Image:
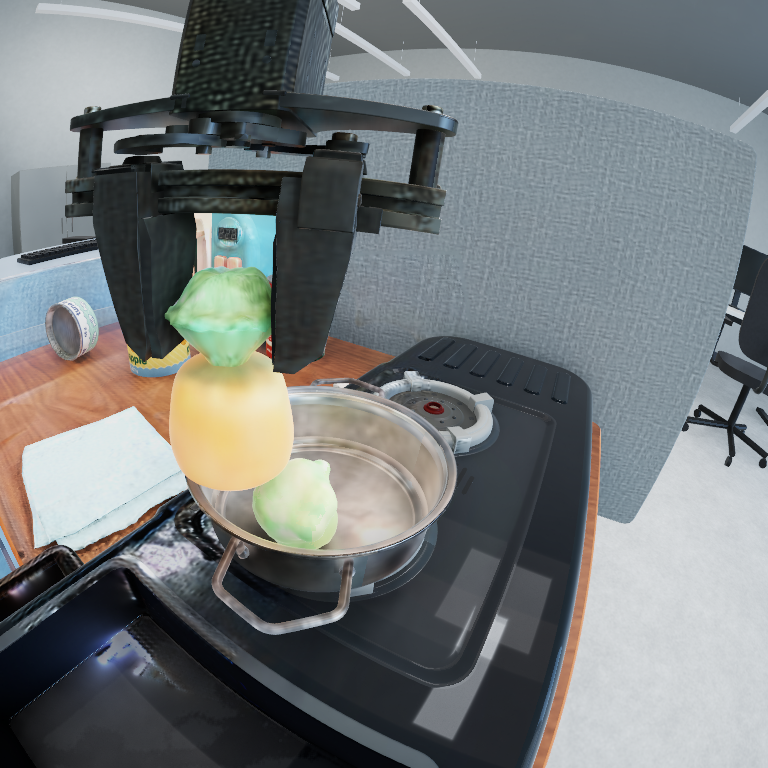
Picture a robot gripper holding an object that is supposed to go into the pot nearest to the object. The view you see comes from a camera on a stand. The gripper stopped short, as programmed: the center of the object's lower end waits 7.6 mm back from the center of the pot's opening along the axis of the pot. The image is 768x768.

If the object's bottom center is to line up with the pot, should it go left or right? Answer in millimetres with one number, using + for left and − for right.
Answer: -31
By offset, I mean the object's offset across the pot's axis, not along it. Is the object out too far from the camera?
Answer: No
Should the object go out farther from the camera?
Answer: Yes
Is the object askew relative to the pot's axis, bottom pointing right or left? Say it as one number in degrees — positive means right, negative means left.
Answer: -1
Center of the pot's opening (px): (322, 448)
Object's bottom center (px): (233, 455)
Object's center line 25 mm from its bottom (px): (228, 386)
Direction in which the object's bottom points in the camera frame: [-0.14, 0.88, 0.45]
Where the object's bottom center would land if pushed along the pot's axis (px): (235, 473)
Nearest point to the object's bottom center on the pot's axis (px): (322, 431)
